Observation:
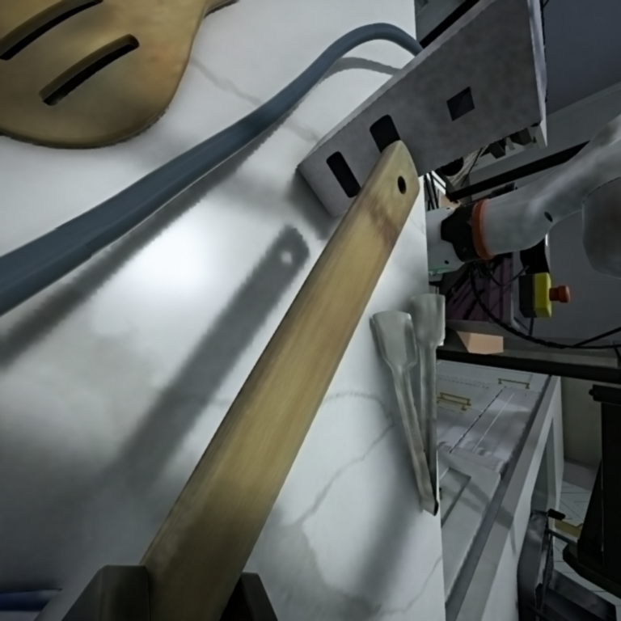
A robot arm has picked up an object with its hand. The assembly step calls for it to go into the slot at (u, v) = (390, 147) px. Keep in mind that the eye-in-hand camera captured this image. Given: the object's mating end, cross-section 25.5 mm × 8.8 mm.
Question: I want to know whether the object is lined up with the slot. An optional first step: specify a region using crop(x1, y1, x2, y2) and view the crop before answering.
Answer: crop(220, 30, 550, 360)
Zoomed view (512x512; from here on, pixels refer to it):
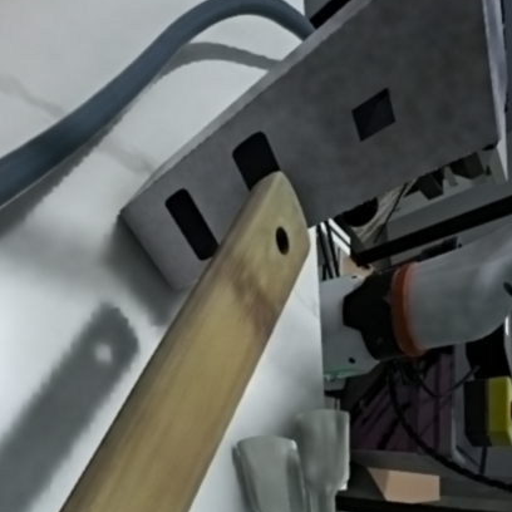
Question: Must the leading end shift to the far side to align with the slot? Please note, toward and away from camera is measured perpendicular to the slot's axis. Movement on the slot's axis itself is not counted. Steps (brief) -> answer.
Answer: Leading end at (287, 209), slot at (265, 182)
Gap along the axis ≈ 19.2 mm
Pushed straight in, it lands at (304, 177)
Its miss has a component of 24.9 px to the near side
Scale that way ≈ 3.48 px/mm
Offset = 24.9 / 3.48 = 7.2 mm
So: Yes
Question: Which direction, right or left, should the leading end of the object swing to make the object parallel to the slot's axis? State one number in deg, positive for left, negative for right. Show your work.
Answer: Leading end at (287, 209)
50 mm back along its center line: (227, 319)
If it were straight, that would be at (227, 318)
The difference has a component of 0.6 px right
At about 4.09 px/mm, that's 0.6 / 4.09 = 0.1 mm
Its tail end leans asin(0.1 / 50) = 0° that way
So: 0
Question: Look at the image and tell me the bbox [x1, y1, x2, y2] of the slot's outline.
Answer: [229, 127, 298, 228]
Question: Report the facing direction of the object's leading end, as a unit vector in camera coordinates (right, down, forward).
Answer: [0.45, -0.79, 0.41]
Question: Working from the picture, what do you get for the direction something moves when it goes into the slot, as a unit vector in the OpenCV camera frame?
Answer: [0.46, -0.79, 0.41]
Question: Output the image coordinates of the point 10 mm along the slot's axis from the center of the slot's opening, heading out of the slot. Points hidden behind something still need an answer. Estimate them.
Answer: (255, 198)
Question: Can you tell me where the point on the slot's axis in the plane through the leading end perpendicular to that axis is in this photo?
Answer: (246, 213)
